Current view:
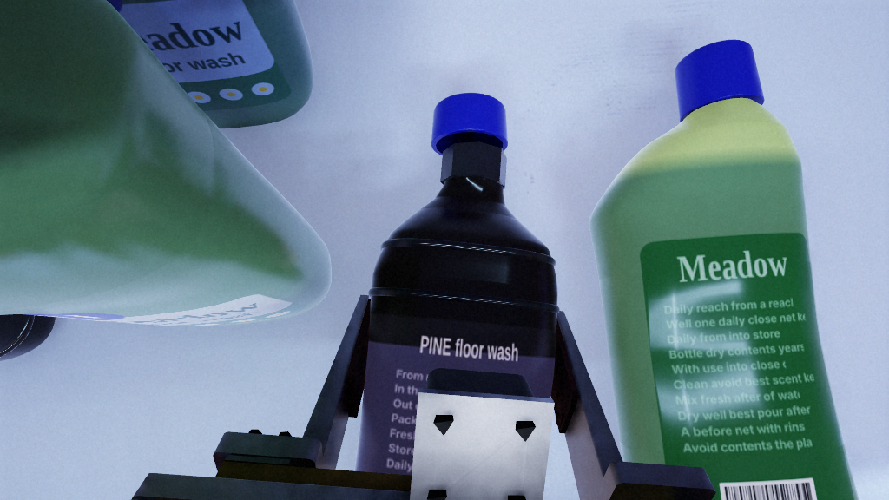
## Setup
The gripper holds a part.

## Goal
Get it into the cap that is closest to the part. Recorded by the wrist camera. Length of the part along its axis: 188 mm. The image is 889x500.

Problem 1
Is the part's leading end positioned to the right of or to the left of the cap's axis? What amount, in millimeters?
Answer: 2.5 mm right
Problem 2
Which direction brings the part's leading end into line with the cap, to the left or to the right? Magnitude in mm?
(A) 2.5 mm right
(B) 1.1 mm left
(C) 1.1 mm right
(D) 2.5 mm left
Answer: D
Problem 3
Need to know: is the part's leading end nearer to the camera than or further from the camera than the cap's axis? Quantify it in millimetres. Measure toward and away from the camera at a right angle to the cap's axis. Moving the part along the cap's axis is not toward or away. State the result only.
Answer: 0.2 mm nearer
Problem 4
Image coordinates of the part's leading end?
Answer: (475, 154)
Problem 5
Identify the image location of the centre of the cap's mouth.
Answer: (469, 146)
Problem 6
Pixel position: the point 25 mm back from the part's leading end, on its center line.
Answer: (470, 211)
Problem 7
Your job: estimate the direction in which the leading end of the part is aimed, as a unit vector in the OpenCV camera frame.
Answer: [0.09, -0.98, 0.17]
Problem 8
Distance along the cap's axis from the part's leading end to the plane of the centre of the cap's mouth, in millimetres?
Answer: 3.8 mm
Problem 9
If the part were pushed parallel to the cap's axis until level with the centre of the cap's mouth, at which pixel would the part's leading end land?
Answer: (475, 146)
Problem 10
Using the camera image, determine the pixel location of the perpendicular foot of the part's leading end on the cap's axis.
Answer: (469, 154)
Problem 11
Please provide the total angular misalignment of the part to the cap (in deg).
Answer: 4.4
